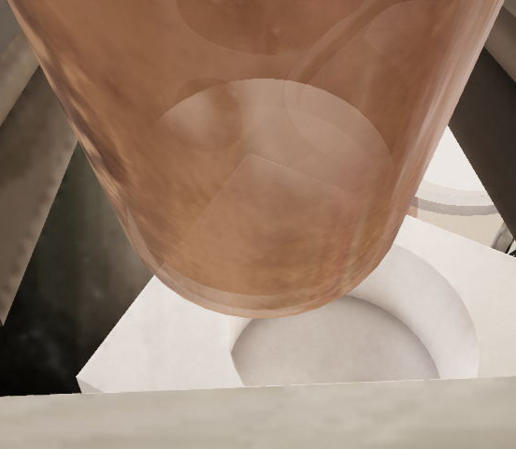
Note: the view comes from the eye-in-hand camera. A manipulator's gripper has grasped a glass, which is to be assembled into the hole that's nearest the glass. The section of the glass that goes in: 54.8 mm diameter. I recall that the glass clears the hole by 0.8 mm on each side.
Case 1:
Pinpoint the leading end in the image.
(261, 197)
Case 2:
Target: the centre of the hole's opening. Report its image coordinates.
(351, 328)
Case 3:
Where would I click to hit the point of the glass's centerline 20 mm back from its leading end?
(259, 126)
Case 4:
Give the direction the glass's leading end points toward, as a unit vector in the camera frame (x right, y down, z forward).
[0.05, 0.54, 0.84]
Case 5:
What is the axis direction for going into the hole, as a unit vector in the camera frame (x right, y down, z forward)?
[-0.03, 0.64, 0.77]
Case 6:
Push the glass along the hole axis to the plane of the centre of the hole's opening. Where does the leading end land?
(252, 303)
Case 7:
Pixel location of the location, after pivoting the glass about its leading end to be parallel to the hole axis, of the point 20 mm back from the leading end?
(268, 115)
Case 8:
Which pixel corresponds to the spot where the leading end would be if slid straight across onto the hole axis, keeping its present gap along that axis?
(384, 225)
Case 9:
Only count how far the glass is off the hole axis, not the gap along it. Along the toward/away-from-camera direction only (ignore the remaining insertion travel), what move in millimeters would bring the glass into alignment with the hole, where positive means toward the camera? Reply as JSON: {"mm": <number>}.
{"mm": 1}
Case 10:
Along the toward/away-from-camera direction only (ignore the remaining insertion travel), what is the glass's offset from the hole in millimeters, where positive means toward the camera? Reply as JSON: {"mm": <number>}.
{"mm": -1}
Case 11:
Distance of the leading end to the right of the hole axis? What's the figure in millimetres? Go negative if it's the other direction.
-23
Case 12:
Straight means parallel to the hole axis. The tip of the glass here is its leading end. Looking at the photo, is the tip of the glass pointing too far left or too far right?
It's pointing too far right.
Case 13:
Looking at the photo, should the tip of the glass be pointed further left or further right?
It should be pointed further left.
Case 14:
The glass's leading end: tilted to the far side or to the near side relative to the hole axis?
far side
